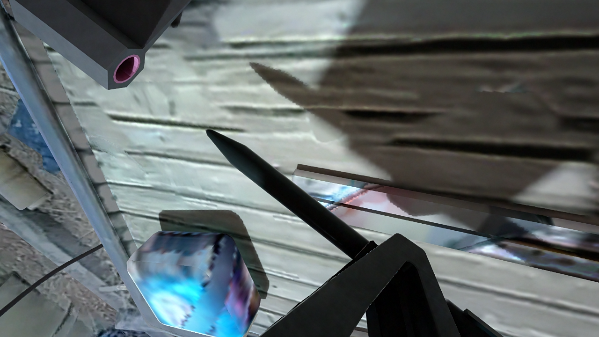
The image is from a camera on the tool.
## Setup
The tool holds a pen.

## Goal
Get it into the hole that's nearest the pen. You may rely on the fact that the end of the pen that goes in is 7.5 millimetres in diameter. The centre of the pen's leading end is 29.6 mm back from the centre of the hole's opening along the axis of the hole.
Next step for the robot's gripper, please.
Swing the pen's tail end 9° away from the camera, pivoting on its leading end. Then guide it straight in.
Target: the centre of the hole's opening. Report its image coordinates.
(127, 69)
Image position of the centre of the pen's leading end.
(204, 128)
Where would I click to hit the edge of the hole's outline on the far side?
(133, 73)
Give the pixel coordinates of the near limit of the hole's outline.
(120, 64)
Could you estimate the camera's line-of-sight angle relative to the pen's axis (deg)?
68
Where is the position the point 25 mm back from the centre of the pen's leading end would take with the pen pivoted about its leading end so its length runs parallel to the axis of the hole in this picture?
(266, 176)
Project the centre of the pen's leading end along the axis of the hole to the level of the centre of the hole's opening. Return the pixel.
(127, 69)
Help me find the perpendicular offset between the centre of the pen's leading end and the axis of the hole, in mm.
0.4
